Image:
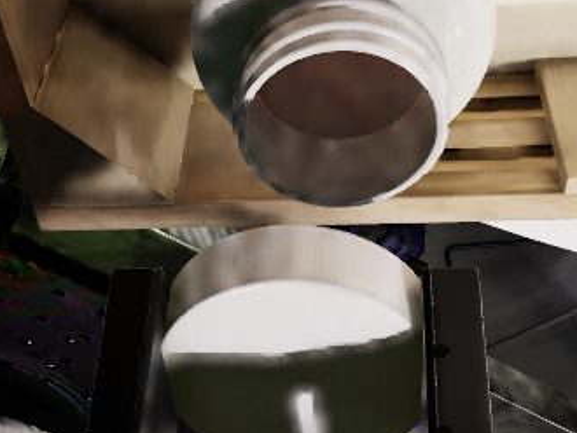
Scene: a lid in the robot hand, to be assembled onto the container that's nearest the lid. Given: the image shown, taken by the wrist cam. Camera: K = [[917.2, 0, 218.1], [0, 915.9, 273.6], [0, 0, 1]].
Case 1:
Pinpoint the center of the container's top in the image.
(340, 133)
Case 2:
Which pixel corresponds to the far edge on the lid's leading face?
(297, 410)
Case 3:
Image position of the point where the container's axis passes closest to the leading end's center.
(340, 286)
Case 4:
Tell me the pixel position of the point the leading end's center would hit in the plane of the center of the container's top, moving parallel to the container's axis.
(304, 174)
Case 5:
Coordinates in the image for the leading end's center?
(298, 325)
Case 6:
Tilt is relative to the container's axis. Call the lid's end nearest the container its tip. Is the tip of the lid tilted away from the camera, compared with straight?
Yes
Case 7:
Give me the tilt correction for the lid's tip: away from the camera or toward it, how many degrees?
Toward the camera, 4°
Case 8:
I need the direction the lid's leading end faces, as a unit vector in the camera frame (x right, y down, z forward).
[0.11, -0.68, 0.73]
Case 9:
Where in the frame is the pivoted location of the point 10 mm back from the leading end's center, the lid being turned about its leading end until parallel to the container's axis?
(295, 380)
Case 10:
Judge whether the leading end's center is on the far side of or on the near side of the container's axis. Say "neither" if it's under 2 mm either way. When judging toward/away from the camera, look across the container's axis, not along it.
far side
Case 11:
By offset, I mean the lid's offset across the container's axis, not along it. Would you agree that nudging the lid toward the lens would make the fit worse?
No
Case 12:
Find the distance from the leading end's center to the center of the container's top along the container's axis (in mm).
34.3
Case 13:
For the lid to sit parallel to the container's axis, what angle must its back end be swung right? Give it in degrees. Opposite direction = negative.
1
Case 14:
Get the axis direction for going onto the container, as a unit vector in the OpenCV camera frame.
[0.09, -0.73, 0.67]
